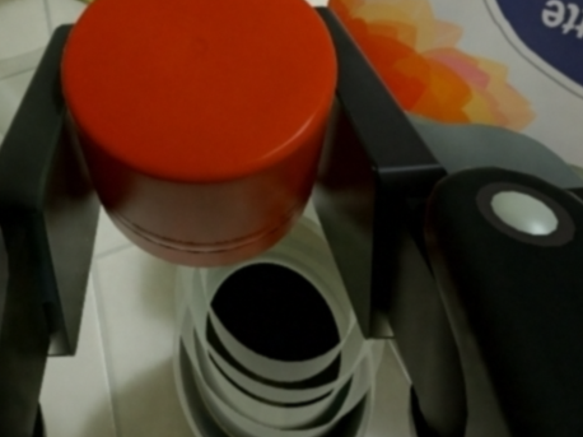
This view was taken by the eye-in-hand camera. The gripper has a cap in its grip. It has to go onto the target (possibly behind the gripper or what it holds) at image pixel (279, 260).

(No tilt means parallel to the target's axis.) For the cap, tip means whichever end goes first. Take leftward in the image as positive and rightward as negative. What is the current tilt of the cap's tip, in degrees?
3°

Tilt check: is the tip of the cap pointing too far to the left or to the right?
left

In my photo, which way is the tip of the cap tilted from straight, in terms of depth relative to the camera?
Toward the camera

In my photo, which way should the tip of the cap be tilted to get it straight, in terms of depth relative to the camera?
Away from the camera

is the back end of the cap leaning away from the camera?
yes

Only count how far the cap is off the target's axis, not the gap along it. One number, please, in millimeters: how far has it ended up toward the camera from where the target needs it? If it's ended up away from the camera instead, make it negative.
-13.2 mm

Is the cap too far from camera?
Yes

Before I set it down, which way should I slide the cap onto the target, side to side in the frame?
Right

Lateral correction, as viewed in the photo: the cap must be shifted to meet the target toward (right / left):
Right
